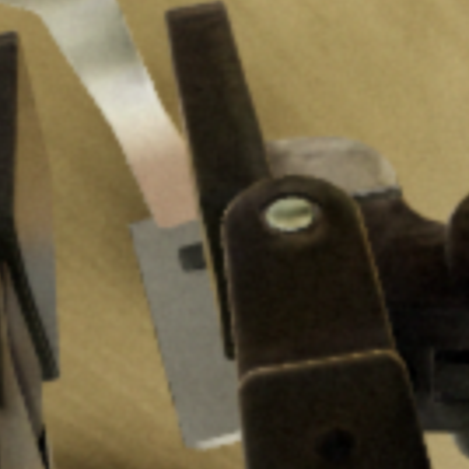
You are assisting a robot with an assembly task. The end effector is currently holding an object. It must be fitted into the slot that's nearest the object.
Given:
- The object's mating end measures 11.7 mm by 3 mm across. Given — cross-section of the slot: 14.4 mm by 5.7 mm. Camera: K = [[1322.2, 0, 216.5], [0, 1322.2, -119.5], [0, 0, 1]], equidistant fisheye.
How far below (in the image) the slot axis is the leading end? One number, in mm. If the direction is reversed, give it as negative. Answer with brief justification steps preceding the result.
Leading end at [189, 213], slot at [212, 252]
Gap along the axis ≈ 49.4 mm
Pushed straight in, it lands at [219, 259]
Its miss has a component of 6.9 px toward the bottom of the picture
Scale that way ≈ 4.62 px/mm
Offset = 6.9 / 4.62 = 1.5 mm
Answer: 1.5

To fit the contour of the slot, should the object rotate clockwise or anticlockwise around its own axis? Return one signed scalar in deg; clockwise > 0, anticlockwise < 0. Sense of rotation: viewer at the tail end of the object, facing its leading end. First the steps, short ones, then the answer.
Across its leading end, its midline runs from [160, 223] to [218, 203]
Matched to the slot, that would run from [160, 221] to [219, 205]
So it's rolled about 4° anticlockwise
Answer: 4

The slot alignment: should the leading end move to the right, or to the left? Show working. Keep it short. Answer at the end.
Leading end at [189, 213], slot at [212, 252]
Gap along the axis ≈ 49.4 mm
Pushed straight in, it lands at [219, 259]
Its miss has a component of 6.9 px to the right
Scale that way ≈ 4.72 px/mm
Offset = 6.9 / 4.72 = 1.5 mm
Answer: left

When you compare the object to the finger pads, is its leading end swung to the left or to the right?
right

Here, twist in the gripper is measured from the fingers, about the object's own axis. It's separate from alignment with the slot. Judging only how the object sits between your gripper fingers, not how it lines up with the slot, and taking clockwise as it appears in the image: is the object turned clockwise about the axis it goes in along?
No

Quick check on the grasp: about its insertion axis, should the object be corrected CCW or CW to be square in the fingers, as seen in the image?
CW

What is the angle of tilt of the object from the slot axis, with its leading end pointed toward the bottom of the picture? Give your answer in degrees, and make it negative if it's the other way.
1

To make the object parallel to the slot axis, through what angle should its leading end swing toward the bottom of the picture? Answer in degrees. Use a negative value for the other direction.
-1
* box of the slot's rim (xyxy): [176, 230, 249, 273]
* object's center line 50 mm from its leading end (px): [146, 135]
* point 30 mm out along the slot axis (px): [195, 225]
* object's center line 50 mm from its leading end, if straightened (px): [144, 143]
